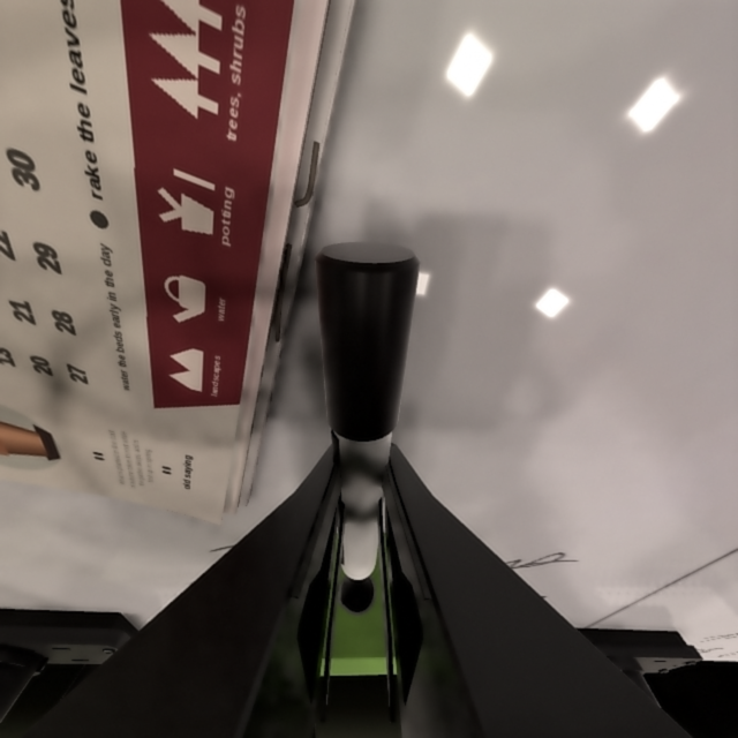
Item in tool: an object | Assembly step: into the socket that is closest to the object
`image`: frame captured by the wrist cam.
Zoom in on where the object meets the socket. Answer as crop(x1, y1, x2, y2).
crop(290, 490, 460, 660)
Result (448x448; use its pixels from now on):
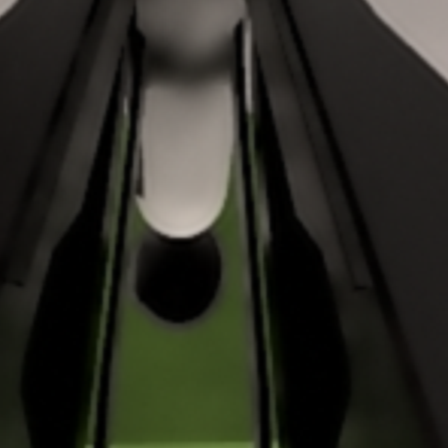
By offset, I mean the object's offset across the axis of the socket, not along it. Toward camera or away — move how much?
2.4 mm toward the camera.
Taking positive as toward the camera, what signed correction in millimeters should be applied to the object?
+2.4 mm
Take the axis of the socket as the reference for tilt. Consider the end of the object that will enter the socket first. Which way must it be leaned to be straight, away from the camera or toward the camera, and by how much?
Toward the camera, 2°
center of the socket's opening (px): (177, 267)
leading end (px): (180, 184)
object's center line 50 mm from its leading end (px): (185, 39)
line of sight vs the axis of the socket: 17 deg
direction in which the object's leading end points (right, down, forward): [-0.04, 0.82, 0.58]
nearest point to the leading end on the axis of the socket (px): (180, 199)
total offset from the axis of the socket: 0.24 cm
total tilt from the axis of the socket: 2 deg
